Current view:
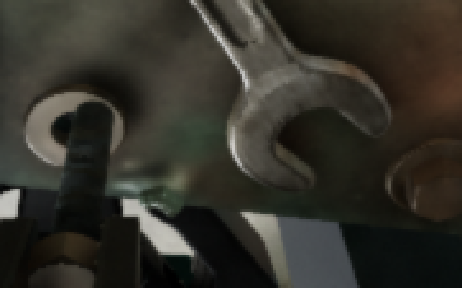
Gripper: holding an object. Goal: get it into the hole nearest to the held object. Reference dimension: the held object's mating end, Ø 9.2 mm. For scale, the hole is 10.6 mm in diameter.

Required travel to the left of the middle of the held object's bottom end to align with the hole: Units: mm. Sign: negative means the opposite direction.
4.2
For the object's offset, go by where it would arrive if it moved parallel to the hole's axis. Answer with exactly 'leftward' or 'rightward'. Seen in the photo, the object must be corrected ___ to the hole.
leftward
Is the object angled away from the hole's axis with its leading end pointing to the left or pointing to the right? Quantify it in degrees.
Right, 5.1 degrees
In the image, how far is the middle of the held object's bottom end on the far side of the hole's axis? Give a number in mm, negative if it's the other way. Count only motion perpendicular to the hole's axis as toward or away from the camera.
-7.0
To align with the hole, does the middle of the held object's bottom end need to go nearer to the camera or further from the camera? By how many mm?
Further, 7.0 mm
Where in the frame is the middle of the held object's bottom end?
(94, 114)
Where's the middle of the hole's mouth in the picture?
(75, 130)
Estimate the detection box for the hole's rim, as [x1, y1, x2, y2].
[50, 111, 99, 148]
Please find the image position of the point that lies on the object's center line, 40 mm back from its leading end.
(70, 261)
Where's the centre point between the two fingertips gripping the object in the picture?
(72, 268)
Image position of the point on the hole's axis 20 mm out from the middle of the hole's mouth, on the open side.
(71, 195)
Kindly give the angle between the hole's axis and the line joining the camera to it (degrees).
41.4 degrees
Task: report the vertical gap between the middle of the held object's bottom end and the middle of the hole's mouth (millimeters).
2.7 mm
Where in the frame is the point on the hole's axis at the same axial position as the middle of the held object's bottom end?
(74, 138)
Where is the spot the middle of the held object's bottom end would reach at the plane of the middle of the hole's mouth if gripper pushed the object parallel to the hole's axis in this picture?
(94, 106)
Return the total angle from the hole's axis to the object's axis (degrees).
5.1 degrees
